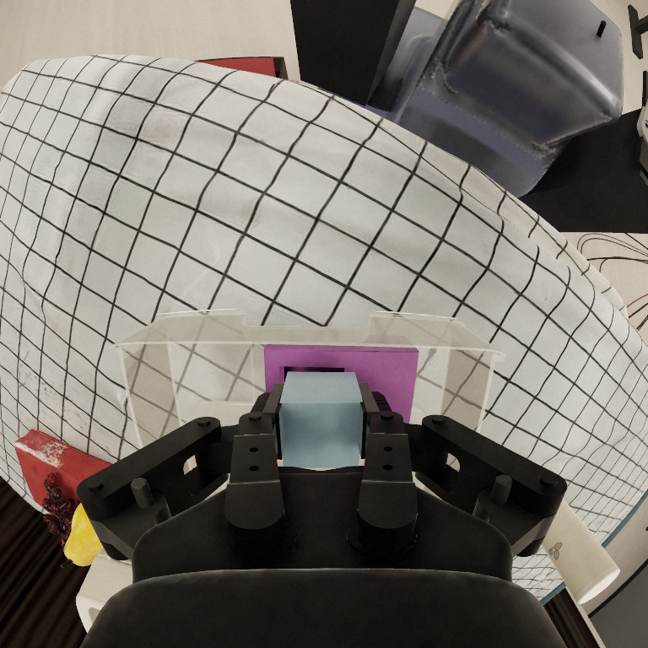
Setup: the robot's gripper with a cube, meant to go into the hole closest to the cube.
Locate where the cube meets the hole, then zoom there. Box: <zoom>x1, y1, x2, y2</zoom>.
<zoom>250, 310, 390, 450</zoom>
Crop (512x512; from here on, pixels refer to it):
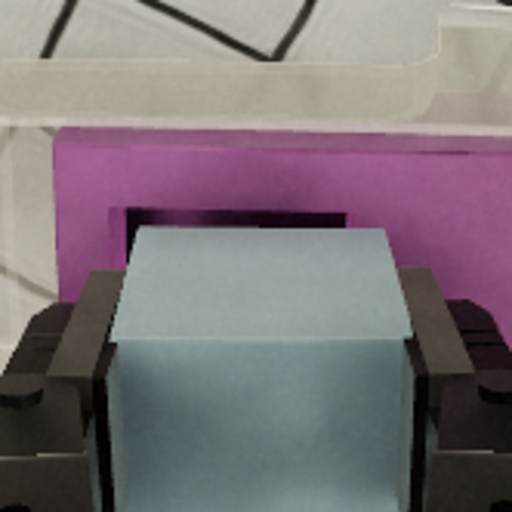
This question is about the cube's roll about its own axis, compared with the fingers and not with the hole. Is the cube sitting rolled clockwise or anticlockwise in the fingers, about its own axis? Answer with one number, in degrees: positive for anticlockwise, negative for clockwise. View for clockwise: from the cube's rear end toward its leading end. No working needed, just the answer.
-1.0
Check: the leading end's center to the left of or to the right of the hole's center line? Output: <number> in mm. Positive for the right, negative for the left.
4
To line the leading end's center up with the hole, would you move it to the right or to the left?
Left
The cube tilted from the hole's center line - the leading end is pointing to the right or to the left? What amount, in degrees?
Left, 0.4 degrees
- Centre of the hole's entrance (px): (231, 322)
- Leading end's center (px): (260, 336)
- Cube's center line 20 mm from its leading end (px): (261, 405)
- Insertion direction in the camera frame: [-0.01, -0.23, 0.97]
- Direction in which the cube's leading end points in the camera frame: [-0.01, -0.22, 0.97]
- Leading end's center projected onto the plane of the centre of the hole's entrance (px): (260, 321)
